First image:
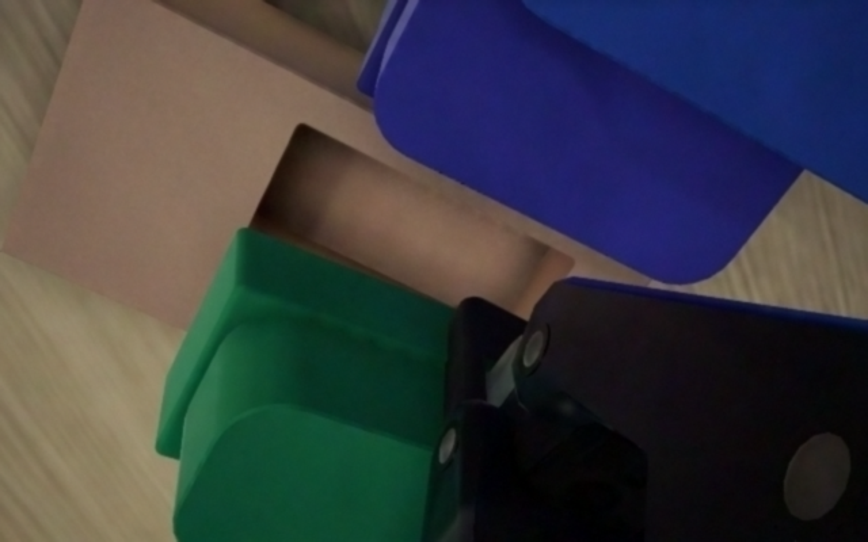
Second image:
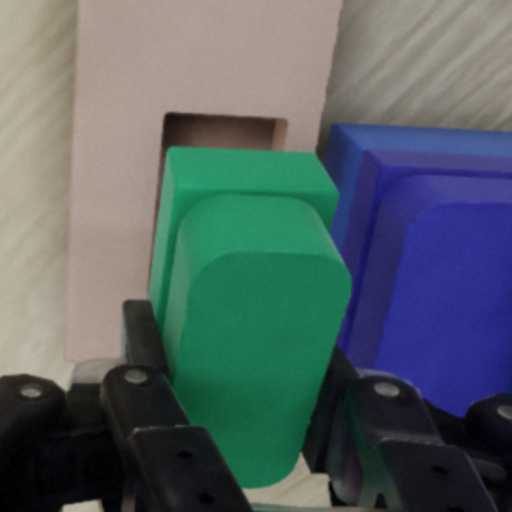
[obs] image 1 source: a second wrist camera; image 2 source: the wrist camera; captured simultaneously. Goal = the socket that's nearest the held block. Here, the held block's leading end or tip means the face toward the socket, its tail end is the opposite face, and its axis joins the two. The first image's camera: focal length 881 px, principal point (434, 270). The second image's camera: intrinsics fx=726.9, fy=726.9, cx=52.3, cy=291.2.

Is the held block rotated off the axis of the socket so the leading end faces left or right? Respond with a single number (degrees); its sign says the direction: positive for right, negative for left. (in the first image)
-11

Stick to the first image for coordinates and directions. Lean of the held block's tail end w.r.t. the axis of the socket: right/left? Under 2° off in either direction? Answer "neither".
Right

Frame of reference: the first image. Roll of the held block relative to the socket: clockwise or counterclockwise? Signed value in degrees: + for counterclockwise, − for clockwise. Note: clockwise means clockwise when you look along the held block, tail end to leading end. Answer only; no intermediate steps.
-1

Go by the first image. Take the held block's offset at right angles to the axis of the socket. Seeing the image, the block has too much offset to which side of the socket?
The left

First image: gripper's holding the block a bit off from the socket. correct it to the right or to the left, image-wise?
to the right
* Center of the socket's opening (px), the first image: (406, 256)
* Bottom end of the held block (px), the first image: (376, 367)
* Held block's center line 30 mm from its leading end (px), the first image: (400, 490)
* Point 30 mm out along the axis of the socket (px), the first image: (398, 335)
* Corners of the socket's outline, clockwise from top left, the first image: (299, 120), (578, 260), (499, 372), (235, 252)
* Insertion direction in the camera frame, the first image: [0.02, -0.49, 0.87]
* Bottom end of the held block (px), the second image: (218, 273)
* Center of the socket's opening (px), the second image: (211, 228)
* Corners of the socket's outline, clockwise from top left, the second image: (163, 111), (289, 118), (254, 332), (144, 323)
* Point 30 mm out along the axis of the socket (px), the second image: (219, 268)
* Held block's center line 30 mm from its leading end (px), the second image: (239, 355)
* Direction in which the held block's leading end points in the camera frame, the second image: [0.05, -0.57, 0.82]
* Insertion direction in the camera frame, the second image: [0.13, -0.41, 0.90]
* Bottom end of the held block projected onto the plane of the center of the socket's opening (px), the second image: (207, 218)
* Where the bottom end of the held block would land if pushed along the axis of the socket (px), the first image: (391, 255)

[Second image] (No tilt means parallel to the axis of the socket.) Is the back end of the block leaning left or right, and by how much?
Right, 2°

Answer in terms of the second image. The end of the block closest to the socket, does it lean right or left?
It leans left.
